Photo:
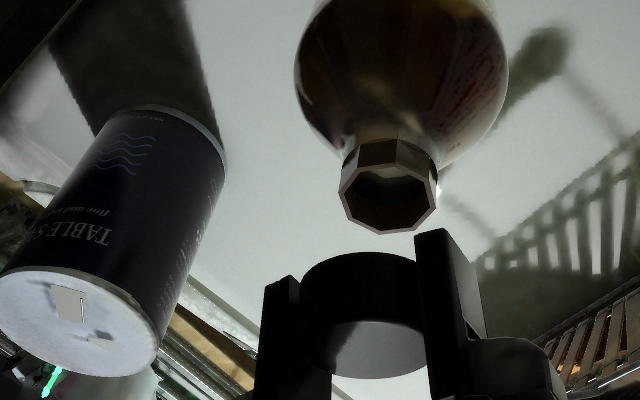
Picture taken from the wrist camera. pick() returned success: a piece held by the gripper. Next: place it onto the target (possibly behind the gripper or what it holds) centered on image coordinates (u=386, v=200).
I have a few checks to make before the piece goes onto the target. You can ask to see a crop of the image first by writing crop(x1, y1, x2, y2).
crop(220, 40, 530, 350)
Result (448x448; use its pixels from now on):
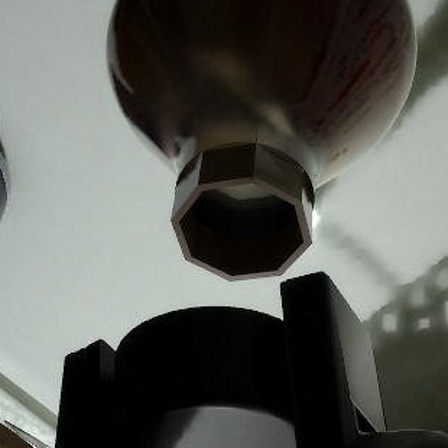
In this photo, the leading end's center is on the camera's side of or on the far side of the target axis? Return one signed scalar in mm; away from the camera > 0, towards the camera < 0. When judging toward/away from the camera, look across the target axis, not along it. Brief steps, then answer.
Leading end at (213, 360), target at (241, 232)
Gap along the axis ≈ 28.2 mm
Pushed straight on, it lands at (226, 240)
Its miss has a component of 10.0 px away from the camera
Scale that way ≈ 4.14 px/mm
Offset = 10.0 / 4.14 = 2.4 mm
Final answer: 2.4
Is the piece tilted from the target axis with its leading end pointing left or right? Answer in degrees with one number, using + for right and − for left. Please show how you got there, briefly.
Leading end at (213, 360)
10 mm back along its center line: (214, 418)
If it were straight, that would be at (207, 412)
The difference has a component of 7.6 px right
At about 6.72 px/mm, that's 7.6 / 6.72 = 1.1 mm
Its tail end leans asin(1.1 / 10) = 6° that way, so its leading end points left
Final answer: -6
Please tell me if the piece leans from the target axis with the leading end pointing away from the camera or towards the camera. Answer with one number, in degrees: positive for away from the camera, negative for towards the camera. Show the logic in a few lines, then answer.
Leading end at (213, 360)
10 mm back along its center line: (214, 418)
If it were straight, that would be at (207, 412)
The difference has a component of 6.1 px away from the camera
At about 4.06 px/mm, that's 6.1 / 4.06 = 1.5 mm
Its tail end leans asin(1.5 / 10) = 9° that way, so its leading end points towards the camera
Final answer: -9
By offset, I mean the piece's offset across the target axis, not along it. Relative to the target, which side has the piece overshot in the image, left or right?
Left
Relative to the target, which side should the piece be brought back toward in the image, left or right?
Right
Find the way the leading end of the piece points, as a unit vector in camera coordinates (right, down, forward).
[0.03, -0.77, 0.63]
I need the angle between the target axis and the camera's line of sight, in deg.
42 degrees
